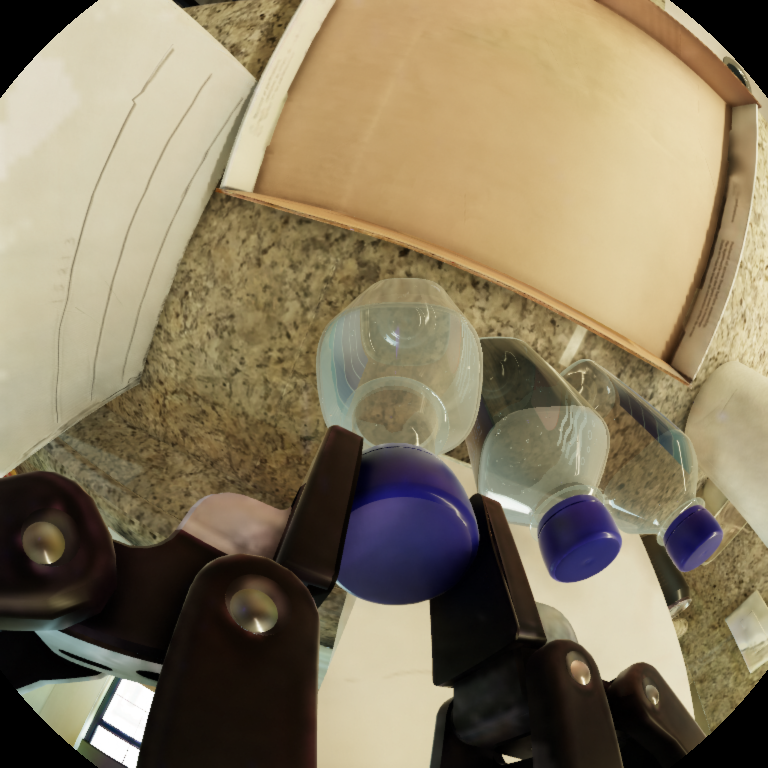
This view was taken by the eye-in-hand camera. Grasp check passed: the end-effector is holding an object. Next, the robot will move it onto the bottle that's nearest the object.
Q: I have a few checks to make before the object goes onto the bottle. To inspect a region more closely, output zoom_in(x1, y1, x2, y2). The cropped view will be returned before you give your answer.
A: zoom_in(300, 350, 550, 600)
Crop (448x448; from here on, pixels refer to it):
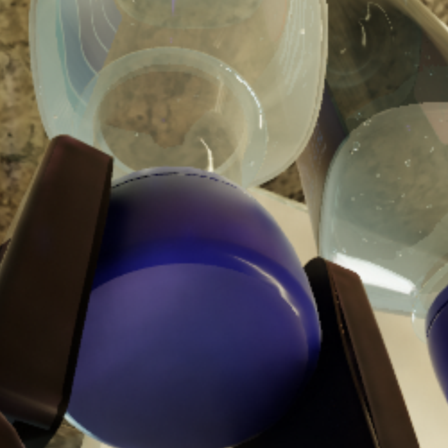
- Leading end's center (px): [170, 265]
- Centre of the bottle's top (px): [161, 205]
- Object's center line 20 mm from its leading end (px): [178, 361]
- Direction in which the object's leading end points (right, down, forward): [-0.01, -0.18, 0.98]
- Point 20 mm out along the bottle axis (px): [149, 308]
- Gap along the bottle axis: 10.0 mm
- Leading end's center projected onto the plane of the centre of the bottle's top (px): [174, 218]
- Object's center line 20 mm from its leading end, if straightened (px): [158, 389]
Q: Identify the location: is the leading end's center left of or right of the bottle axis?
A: Right
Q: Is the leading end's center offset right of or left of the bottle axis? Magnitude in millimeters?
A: Right, 2.0 mm
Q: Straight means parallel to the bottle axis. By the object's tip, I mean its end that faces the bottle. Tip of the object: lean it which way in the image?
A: Right
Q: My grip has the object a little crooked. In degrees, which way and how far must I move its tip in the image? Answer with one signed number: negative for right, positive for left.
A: -4.7°
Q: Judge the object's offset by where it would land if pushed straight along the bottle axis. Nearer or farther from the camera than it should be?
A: farther
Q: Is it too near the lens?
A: No
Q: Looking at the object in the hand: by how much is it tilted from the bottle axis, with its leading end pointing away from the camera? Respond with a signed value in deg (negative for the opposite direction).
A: +13.1
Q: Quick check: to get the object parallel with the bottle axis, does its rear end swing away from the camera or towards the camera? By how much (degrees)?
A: Away, 13.1 degrees
